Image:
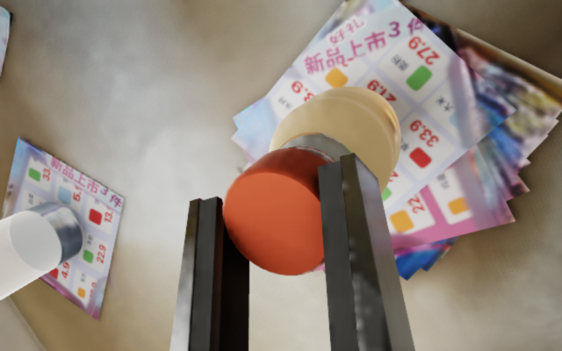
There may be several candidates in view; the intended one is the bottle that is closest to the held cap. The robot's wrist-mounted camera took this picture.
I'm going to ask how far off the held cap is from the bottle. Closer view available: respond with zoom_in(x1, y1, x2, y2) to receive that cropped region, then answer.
zoom_in(210, 80, 380, 250)
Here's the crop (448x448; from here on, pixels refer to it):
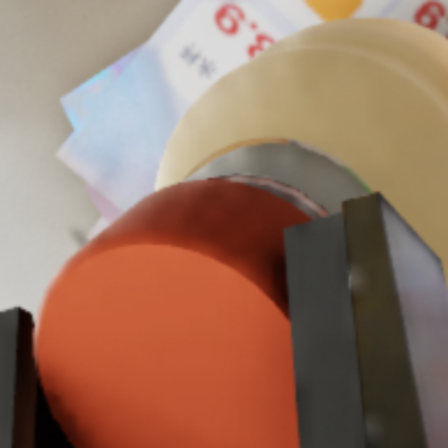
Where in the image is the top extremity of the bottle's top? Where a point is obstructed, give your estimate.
(248, 166)
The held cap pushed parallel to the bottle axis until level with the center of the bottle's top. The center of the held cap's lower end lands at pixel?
(237, 301)
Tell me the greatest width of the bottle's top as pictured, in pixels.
252
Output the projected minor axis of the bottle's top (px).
225
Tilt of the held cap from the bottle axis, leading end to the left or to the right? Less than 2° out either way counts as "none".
right
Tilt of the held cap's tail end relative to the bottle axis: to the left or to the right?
left
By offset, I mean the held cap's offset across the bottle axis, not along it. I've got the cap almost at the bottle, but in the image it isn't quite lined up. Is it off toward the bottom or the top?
bottom
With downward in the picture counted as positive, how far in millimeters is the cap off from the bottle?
+2 mm
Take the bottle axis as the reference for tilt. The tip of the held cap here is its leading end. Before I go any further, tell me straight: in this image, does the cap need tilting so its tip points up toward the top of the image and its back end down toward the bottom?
No
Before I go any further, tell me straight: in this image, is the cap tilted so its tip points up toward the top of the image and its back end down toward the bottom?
Yes
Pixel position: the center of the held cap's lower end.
(225, 316)
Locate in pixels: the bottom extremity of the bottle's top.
(243, 405)
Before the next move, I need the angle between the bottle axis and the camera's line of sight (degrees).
24
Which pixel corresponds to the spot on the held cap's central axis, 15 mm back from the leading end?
(185, 365)
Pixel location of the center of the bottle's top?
(245, 290)
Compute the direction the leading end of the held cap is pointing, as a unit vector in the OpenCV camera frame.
[0.36, -0.37, 0.86]
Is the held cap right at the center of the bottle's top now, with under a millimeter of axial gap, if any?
no
